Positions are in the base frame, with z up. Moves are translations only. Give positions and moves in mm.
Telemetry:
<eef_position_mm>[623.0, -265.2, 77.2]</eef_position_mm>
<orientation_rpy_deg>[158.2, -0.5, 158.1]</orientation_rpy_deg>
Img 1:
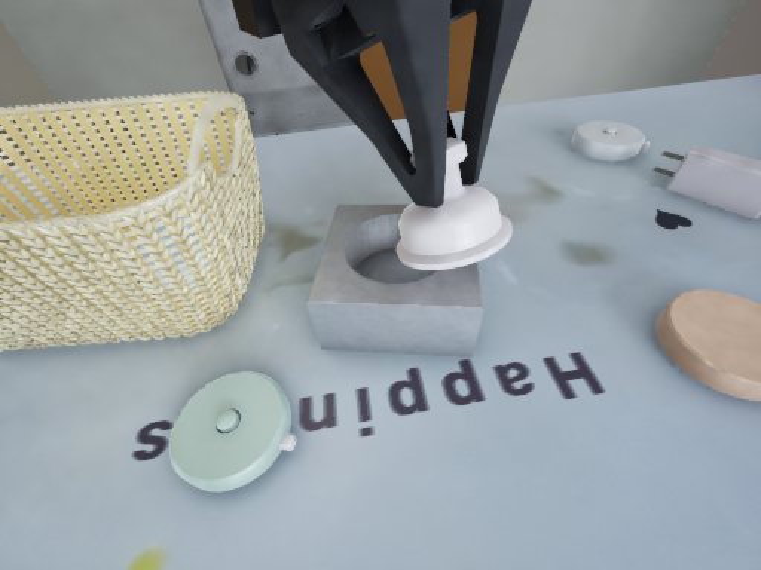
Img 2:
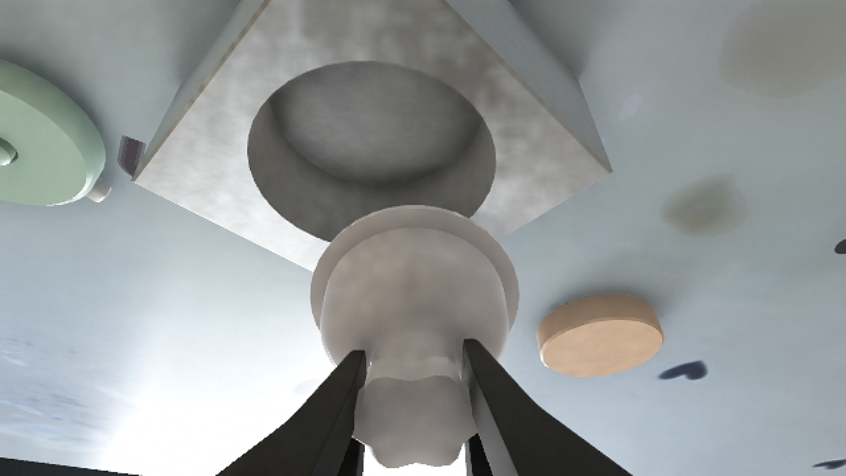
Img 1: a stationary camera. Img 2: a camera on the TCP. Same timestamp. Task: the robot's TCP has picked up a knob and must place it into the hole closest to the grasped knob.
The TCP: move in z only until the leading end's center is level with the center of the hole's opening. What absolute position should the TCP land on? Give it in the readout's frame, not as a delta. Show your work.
Now at [623.0, -265.2, 77.2]
Move by [0.0, 0.0, -15.0]
x: 623.0 + 0.0 = 623.0
y: -265.2 + 0.0 = -265.2
z: 77.2 - 15.0 = 62.2
So: [623.0, -265.2, 62.2]

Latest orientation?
[158.2, -0.5, 158.1]
